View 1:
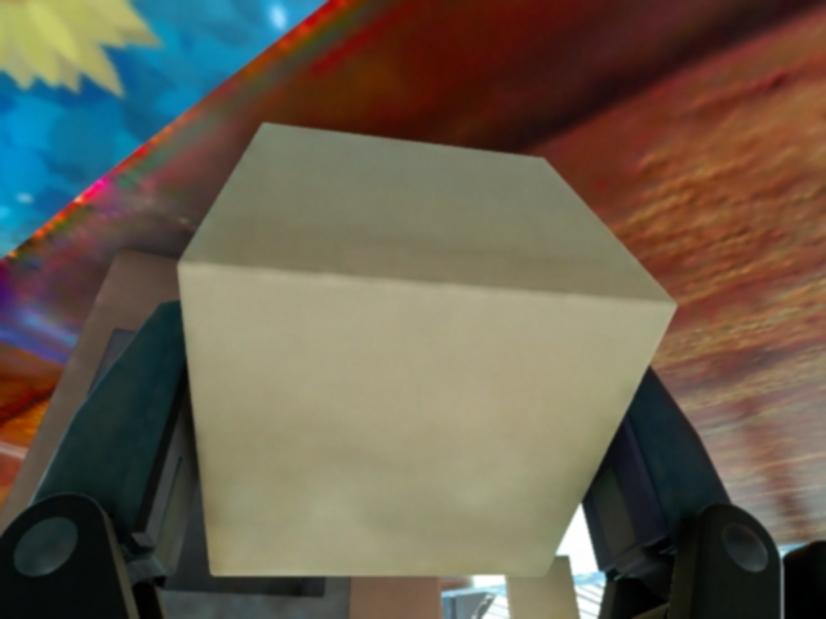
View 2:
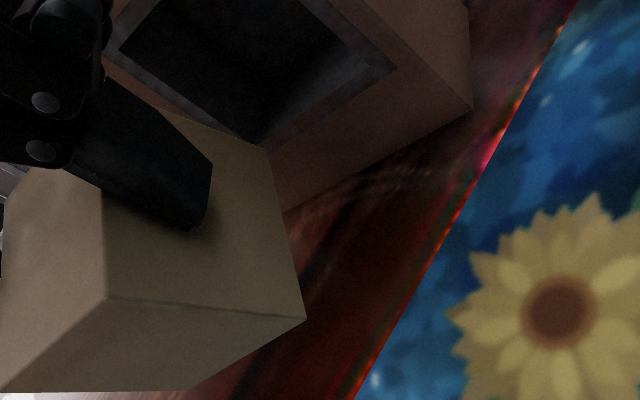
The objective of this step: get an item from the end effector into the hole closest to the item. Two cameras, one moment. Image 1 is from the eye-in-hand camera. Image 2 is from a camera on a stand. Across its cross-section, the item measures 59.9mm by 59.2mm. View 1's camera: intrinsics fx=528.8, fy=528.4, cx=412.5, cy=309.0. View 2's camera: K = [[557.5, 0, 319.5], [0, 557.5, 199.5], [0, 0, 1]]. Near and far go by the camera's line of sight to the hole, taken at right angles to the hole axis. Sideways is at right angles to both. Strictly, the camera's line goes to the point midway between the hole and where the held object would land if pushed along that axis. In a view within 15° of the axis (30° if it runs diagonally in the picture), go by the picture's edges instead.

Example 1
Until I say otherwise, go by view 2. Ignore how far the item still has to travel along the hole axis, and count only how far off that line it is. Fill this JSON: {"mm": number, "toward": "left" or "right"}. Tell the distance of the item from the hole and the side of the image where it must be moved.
{"mm": 16.8, "toward": "right"}
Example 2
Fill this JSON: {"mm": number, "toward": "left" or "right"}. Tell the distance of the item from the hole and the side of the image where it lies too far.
{"mm": 16.8, "toward": "left"}
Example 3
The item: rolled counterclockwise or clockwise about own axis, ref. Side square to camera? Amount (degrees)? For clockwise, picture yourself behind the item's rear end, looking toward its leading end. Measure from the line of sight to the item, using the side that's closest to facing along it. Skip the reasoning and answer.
33° clockwise
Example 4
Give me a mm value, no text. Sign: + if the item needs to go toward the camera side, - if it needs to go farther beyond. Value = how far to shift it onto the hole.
28.9
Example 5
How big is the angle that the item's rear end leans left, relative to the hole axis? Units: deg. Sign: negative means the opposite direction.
-22
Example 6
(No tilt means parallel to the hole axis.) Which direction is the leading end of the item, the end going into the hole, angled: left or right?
left
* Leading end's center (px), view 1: [380, 448]
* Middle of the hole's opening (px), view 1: [221, 465]
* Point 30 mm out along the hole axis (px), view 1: [231, 417]
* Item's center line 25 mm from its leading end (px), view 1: [394, 361]
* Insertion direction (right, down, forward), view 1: [-0.34, 0.58, 0.74]
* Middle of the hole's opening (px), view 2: [240, 58]
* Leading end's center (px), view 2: [139, 174]
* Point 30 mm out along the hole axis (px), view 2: [219, 121]
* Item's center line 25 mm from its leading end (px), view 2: [145, 241]
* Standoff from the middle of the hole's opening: 3.80 cm
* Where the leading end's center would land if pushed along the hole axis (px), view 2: [173, 94]
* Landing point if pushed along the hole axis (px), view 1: [340, 501]
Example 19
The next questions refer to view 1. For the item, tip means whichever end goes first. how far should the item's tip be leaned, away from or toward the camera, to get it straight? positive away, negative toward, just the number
+16°
